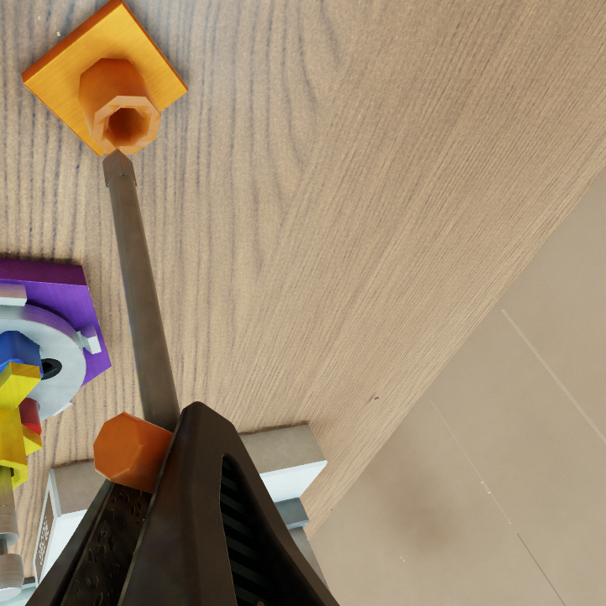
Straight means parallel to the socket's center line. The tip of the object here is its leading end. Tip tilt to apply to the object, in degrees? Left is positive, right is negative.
+7.0°

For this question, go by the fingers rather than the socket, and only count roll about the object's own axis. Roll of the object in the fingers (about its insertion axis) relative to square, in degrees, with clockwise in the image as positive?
5.0°

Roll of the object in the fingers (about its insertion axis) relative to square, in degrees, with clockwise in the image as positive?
5.0°

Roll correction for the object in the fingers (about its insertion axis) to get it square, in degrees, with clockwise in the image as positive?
-5.0°

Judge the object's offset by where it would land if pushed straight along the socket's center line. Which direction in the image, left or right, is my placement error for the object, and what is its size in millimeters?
Left, 8 mm
